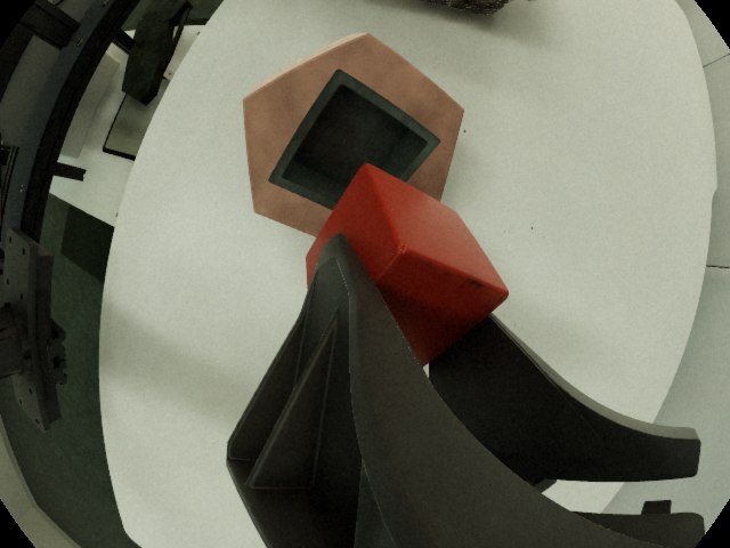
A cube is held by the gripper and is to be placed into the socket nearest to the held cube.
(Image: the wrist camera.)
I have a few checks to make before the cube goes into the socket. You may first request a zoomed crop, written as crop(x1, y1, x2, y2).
crop(180, 30, 570, 420)
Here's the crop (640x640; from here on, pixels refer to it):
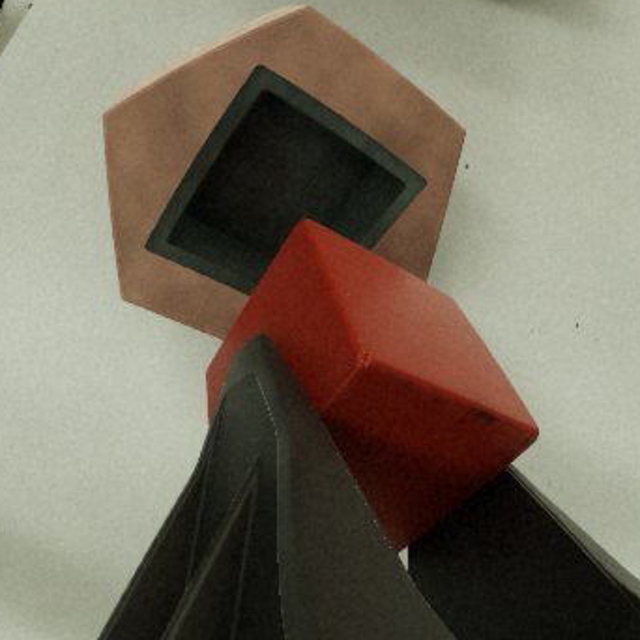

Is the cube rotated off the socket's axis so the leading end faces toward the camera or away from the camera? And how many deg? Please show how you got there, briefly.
If it were straight, the cube would be seen about 40° from end-on
It's seen about 40° from end-on
Its back end leans 40 - 40 = 0°
So: 0 degrees

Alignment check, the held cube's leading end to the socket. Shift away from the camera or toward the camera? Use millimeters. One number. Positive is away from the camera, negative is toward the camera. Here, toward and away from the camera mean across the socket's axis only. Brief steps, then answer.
Leading end at (330,332), socket at (287,209)
Gap along the axis ≈ 29.0 mm
Pushed straight in, it lands at (309,276)
Its miss has a component of 70.9 px away from the camera
Scale that way ≈ 2.91 px/mm
Offset = 70.9 / 2.91 = 24.4 mm
So: -24.4

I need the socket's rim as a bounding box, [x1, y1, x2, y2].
[165, 87, 407, 308]

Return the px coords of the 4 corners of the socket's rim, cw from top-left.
(263,87), (407,185), (306,308), (165,241)

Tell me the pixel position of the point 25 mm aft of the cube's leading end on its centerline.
(354,398)

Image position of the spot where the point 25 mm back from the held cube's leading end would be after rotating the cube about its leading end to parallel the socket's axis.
(354,399)

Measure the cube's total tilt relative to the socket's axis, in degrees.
0
